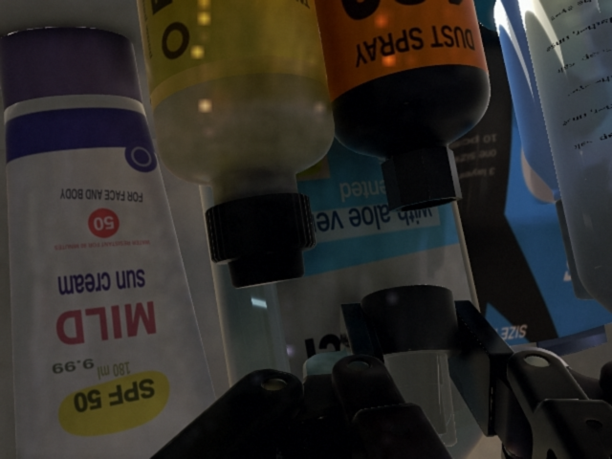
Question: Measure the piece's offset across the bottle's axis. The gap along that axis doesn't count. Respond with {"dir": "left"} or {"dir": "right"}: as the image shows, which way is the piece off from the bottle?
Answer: {"dir": "left"}
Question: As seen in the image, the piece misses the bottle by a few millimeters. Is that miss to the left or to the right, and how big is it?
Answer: To the left, 10.2 mm
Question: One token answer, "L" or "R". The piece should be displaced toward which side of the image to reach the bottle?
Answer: R
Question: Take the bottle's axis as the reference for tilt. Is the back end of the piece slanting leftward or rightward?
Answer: It slants leftward.
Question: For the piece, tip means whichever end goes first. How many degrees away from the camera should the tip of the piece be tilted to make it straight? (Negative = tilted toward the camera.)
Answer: -16°
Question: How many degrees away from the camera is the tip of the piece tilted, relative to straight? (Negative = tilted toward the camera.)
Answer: 16°
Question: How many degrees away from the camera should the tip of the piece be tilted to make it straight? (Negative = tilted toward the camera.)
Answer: -16°
